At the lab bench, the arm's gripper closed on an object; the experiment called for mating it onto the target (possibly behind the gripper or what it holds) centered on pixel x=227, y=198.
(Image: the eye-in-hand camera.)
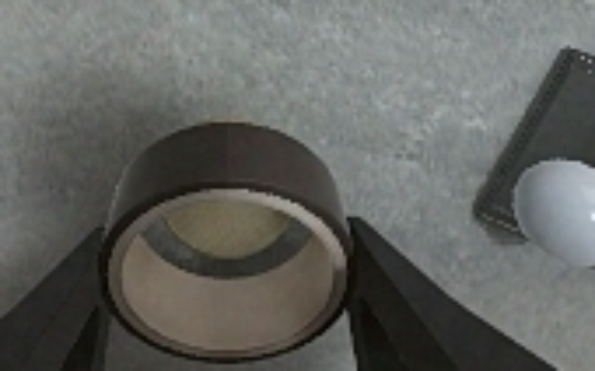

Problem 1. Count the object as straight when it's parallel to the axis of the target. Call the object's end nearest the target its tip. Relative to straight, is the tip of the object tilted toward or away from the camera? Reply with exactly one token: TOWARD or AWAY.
TOWARD

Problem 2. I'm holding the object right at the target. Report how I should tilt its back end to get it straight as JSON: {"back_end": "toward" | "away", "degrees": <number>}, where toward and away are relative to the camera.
{"back_end": "toward", "degrees": 14}
